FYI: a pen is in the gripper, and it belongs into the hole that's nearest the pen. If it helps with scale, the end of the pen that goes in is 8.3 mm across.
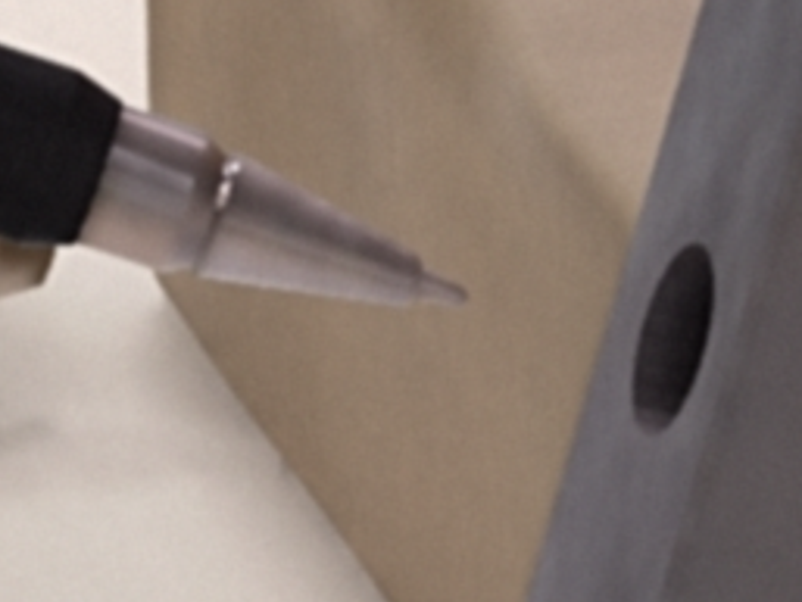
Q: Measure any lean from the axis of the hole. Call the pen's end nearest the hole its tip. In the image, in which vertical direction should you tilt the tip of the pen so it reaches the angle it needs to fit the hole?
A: Up
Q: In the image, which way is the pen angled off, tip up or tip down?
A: Tip down
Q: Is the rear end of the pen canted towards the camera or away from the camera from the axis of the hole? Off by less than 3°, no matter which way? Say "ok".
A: Away
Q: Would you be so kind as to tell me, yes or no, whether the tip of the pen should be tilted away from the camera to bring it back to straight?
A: Yes
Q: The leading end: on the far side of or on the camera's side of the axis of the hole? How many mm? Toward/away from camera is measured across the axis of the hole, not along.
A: Far side, 7.6 mm
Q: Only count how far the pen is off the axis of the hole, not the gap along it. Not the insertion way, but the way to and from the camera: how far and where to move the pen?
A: 7.6 mm closer to the camera
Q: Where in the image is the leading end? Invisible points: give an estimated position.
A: (466, 299)
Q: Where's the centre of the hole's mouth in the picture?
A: (672, 339)
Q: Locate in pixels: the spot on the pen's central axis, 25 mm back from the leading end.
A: (49, 155)
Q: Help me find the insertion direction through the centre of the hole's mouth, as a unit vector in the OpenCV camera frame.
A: [0.90, 0.24, 0.36]
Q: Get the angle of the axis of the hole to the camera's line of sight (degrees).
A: 70.3°
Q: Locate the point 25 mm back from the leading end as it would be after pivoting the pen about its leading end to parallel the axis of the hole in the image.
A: (54, 192)
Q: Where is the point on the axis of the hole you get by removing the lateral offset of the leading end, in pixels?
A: (510, 297)
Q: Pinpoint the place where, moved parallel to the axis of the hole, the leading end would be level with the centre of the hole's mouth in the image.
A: (626, 341)
